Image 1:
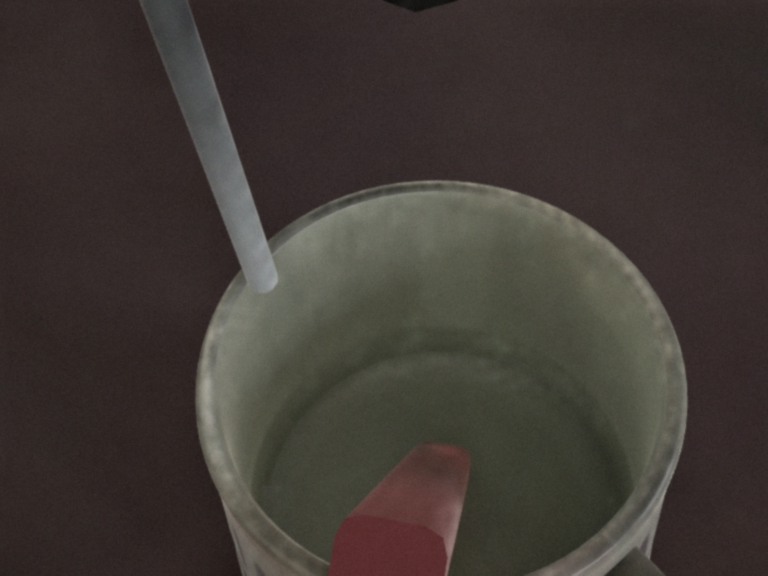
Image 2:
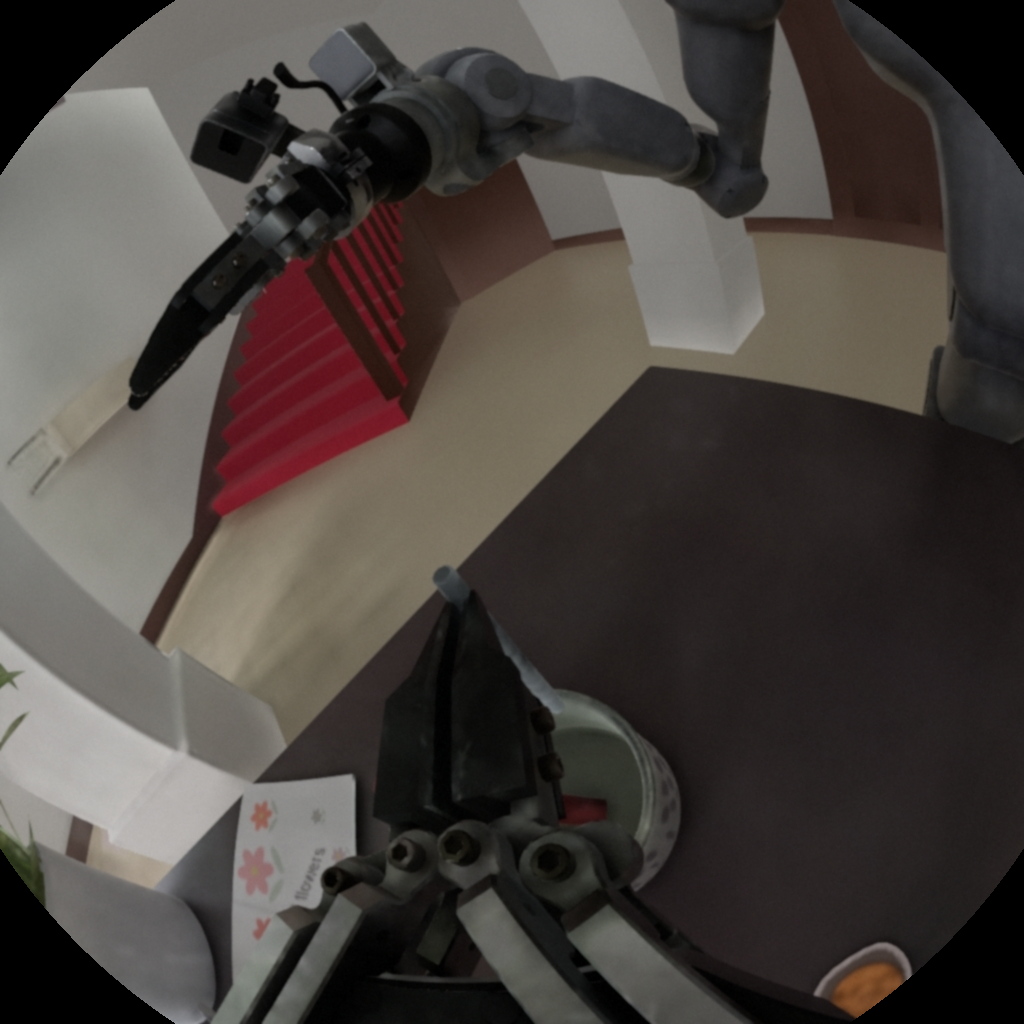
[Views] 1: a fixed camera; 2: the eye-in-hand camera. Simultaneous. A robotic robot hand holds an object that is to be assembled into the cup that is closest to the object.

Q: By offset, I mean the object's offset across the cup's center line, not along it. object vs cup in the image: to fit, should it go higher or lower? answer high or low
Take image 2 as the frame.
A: low
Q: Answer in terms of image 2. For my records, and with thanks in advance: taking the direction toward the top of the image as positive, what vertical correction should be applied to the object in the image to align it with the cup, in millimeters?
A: -36.4 mm
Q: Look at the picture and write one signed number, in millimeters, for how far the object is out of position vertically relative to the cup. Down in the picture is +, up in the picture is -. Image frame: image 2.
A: -36.4 mm
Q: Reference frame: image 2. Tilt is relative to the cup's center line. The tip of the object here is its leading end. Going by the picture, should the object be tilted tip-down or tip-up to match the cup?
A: tip-up
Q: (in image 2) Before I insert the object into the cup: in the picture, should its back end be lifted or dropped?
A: Dropped
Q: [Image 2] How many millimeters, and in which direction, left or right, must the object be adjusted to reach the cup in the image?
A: 15.2 mm, left
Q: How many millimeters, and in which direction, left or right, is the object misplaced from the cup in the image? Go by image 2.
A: 15.2 mm, right
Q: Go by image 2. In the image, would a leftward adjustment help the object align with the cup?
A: Yes
